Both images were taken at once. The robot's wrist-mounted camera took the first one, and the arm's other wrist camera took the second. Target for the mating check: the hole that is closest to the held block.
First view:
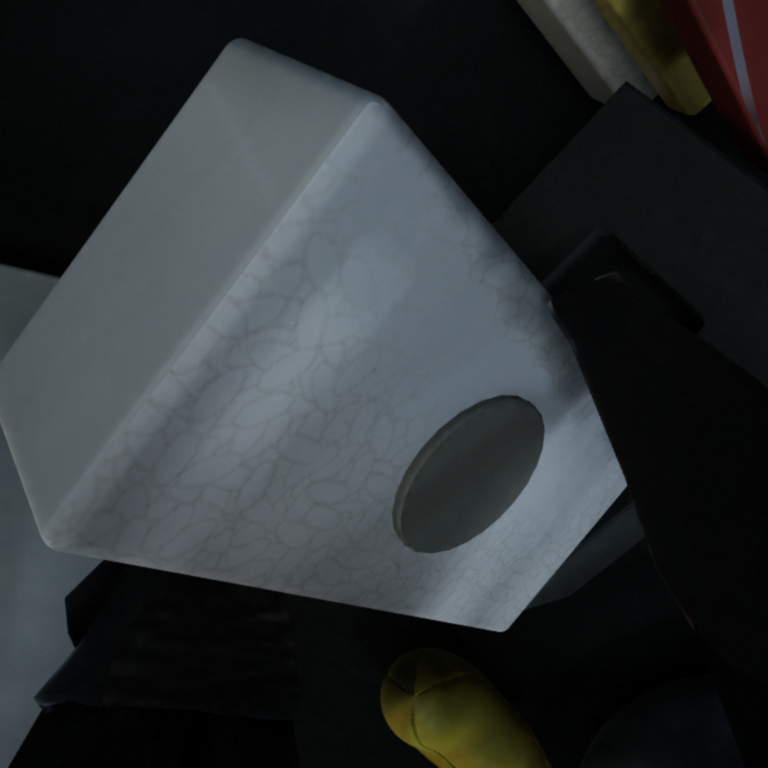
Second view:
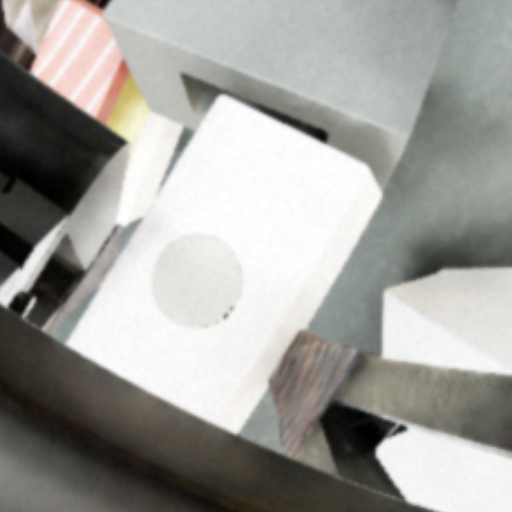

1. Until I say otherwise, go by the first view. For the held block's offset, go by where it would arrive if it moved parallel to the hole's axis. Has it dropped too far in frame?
Yes

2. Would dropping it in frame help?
No

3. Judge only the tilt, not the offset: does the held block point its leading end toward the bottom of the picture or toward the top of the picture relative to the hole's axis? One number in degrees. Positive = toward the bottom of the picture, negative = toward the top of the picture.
11

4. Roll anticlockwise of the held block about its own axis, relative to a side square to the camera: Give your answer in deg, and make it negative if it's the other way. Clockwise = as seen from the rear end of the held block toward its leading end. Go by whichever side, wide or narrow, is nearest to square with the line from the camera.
-10

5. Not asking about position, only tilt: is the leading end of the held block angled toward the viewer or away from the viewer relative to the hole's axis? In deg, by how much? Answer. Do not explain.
Toward, 5°

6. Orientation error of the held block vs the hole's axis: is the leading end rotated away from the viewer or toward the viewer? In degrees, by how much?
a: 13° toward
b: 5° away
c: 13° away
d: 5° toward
d

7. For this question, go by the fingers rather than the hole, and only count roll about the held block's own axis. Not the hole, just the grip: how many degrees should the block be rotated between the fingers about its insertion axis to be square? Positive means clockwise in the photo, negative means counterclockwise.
34°

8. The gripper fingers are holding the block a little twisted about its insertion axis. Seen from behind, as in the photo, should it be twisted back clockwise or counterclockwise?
Clockwise

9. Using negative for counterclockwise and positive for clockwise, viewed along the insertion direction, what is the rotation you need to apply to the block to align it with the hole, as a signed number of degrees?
+13°

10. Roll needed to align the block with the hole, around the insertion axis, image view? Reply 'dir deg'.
cw 13
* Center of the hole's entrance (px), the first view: (559,356)
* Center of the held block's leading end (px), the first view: (532,490)
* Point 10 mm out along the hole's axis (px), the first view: (536,344)
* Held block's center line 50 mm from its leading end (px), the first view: (324,367)
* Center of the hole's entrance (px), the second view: (254,121)
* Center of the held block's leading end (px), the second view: (304,143)
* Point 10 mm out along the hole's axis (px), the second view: (235,156)
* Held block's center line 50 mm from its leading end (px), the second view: (182,343)
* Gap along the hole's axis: 5.7 mm
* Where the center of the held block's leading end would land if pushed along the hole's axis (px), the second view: (314,120)
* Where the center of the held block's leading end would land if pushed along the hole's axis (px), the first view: (546,491)
